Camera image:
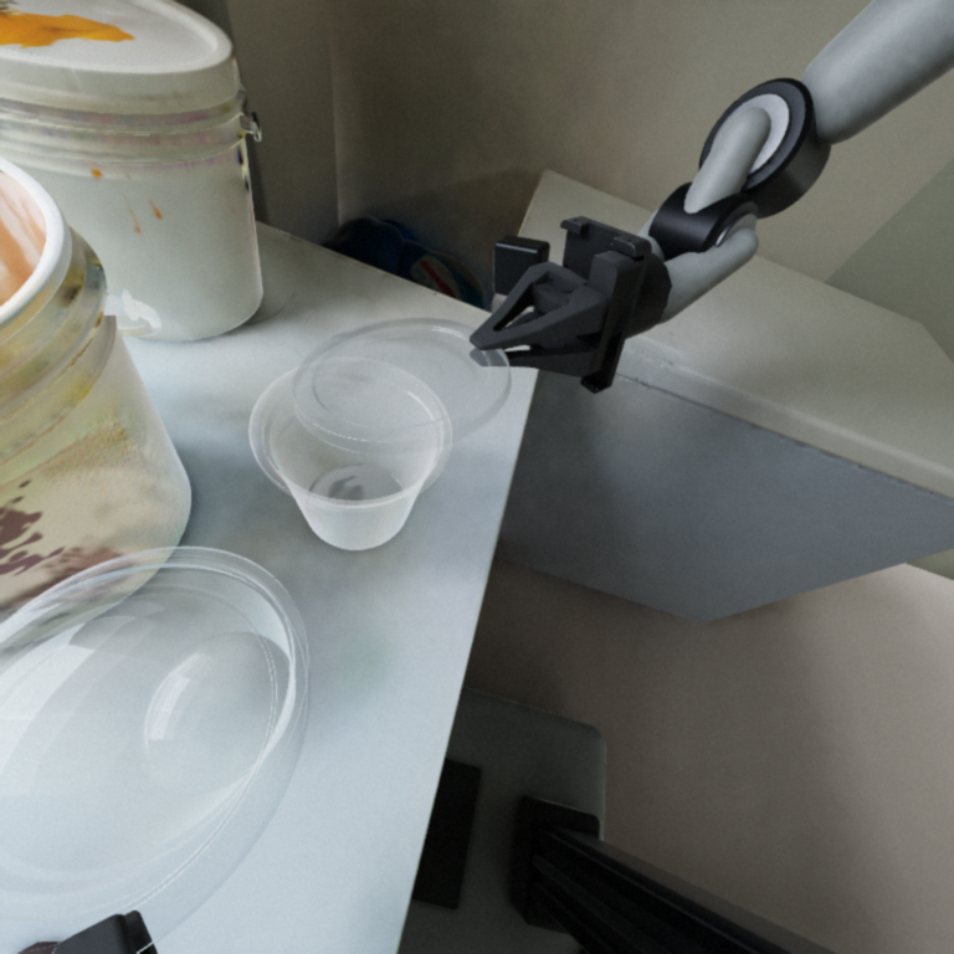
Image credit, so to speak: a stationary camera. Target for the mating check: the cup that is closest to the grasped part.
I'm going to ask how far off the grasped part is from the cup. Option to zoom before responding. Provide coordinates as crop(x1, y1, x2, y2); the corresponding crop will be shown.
crop(130, 170, 650, 690)
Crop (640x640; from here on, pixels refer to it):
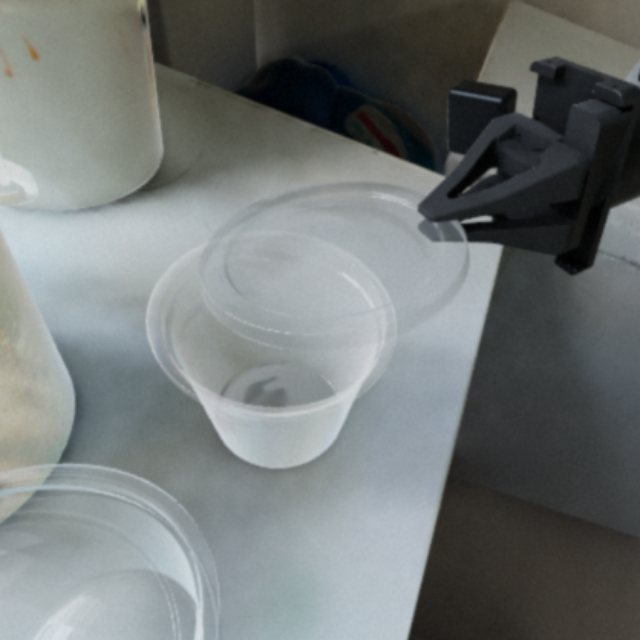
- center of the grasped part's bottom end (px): (338, 257)

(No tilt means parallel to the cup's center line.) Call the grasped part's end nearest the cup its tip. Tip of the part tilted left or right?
Right

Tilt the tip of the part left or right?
Left

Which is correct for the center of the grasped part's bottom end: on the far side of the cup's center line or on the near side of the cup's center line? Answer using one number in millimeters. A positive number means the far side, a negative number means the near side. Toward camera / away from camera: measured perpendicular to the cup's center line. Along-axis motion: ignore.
12.7

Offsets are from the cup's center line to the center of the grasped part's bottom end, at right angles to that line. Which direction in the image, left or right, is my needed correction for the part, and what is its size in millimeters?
Left, 25.9 mm

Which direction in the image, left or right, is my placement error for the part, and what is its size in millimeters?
Right, 25.9 mm

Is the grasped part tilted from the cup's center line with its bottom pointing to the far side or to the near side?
near side

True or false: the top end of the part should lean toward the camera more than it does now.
True
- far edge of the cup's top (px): (288, 230)
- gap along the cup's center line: 29.6 mm
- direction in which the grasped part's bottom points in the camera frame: [0.01, 0.66, 0.75]
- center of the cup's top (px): (280, 312)
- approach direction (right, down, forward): [-0.25, 0.53, 0.81]
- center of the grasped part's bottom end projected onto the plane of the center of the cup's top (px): (333, 298)
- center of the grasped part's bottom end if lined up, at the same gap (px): (280, 270)
